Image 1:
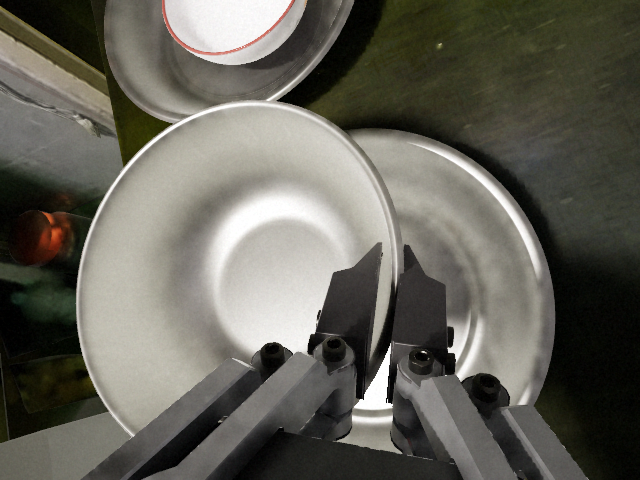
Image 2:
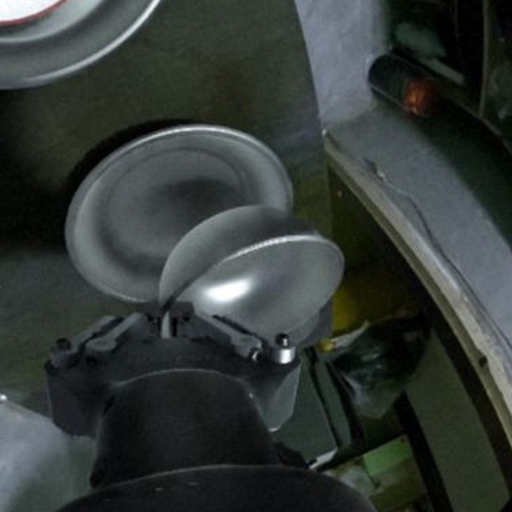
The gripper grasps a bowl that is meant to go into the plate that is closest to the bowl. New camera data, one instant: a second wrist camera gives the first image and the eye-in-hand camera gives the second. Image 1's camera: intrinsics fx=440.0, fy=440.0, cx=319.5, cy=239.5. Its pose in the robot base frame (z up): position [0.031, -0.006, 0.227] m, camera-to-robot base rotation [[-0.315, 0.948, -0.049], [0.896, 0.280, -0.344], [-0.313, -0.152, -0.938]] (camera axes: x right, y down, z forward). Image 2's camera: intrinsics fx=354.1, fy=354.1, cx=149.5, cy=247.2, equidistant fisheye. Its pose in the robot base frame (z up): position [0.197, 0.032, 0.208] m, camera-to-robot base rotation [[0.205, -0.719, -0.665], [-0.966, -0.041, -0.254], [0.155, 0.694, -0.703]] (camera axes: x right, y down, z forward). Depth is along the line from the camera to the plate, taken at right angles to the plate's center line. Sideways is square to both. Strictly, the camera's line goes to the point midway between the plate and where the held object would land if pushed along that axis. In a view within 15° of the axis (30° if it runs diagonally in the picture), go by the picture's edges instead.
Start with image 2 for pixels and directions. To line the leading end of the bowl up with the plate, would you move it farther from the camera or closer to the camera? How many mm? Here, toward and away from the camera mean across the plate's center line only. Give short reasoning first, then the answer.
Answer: Image 2: leading end at (229,248), plate at (185,235)
Image 1: leading end at (280,286), plate at (350,302)
Let g be the gap along the axis, d the offset away from image 2's camera, and s the offset to the right in image 2
s ≈ 25.2 mm
In image 2 it looks 18.9 mm out along the axis: 0.71 g + 0.71 d - 0.05 s = 18.9
In image 1 it looks -4.9 mm across the axis (down is positive): -0.95 d + 0.32 s = -4.9
Solving: g = 14.7 mm, d = 13.6 mm
Answer: closer, 13.6 mm
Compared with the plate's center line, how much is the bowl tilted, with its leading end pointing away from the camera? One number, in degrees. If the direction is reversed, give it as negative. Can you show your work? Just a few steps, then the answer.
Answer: If it were straight, the bowl would be seen about 50° from end-on
It's seen about 53° from end-on
Its back end leans 53 - 50 = 3° farther from the camera, so its leading end points closer to the camera
Answer: -3
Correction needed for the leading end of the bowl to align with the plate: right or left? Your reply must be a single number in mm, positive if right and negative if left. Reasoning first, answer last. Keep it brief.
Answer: Leading end at (229,248), plate at (185,235)
Gap along the axis ≈ 14.8 mm
Pushed straight in, it lands at (223,234)
Its miss has a component of 35.2 px right
Scale that way ≈ 1.39 px/mm
Offset = 35.2 / 1.39 = 25.3 mm
Answer: -25.3
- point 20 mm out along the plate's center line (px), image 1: (337,301)
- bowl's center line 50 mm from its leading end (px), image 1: (218,270)
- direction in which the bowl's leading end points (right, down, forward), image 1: [0.34, 0.20, 0.92]
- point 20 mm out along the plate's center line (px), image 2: (192,255)
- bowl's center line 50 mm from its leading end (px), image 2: (255,307)
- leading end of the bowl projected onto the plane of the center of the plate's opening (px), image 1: (292,287)
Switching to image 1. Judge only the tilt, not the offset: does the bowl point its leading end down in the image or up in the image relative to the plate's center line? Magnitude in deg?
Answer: down, 3°
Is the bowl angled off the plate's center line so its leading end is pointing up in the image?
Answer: no
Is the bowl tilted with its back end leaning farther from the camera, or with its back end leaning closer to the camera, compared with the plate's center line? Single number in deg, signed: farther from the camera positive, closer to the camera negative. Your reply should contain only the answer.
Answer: 2
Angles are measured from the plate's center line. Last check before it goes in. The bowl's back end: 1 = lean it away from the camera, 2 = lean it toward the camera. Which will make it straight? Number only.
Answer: 2
